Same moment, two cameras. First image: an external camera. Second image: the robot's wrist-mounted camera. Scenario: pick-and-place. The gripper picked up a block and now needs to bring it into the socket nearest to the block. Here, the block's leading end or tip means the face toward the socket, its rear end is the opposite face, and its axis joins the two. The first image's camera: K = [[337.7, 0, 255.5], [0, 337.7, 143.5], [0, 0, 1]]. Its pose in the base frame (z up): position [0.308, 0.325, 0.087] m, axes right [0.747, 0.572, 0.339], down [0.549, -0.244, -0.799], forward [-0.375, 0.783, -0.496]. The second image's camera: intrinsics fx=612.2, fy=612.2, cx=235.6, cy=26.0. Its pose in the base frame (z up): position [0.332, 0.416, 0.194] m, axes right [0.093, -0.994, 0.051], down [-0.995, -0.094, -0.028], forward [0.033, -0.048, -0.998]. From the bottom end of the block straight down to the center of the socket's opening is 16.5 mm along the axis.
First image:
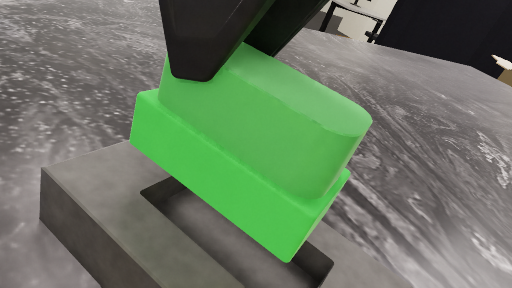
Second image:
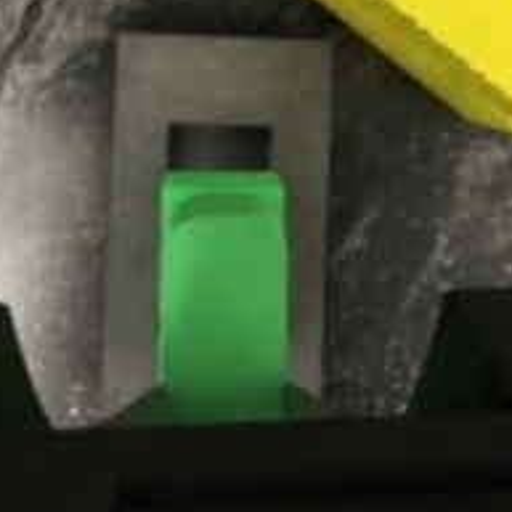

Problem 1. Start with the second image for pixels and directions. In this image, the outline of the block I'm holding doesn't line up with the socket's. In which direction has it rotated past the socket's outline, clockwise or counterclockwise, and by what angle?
Counterclockwise, 2°.

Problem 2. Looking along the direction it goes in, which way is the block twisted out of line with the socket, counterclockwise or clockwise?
It's twisted 2° counterclockwise out of line.

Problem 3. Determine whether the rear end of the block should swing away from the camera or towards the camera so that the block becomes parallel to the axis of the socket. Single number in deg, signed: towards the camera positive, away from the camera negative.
0

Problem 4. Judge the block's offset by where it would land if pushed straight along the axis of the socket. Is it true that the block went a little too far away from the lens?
Yes

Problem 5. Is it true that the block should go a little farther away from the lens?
No

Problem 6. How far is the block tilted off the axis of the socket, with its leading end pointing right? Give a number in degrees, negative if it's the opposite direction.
0

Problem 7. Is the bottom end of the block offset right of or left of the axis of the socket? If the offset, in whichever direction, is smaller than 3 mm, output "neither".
neither

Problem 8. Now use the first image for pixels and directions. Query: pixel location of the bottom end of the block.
[229, 177]

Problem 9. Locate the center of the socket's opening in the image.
[238, 228]

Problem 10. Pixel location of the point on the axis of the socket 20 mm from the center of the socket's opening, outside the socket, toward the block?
[258, 185]

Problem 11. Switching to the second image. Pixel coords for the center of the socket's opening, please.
[216, 230]

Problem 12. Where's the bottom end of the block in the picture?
[220, 283]

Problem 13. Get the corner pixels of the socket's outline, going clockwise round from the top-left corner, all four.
[166, 122], [274, 125], [266, 338], [156, 336]

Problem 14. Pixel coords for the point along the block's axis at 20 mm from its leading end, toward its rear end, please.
[222, 314]

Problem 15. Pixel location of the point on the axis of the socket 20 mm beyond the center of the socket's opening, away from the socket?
[217, 251]

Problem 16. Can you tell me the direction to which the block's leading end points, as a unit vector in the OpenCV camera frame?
[-0.05, 0.03, 1.00]

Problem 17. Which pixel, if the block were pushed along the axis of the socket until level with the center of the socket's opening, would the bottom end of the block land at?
[219, 262]

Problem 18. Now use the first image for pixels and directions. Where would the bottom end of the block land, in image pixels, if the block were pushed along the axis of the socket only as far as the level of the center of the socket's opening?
[215, 212]

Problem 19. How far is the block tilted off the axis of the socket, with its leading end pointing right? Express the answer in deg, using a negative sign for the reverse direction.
0
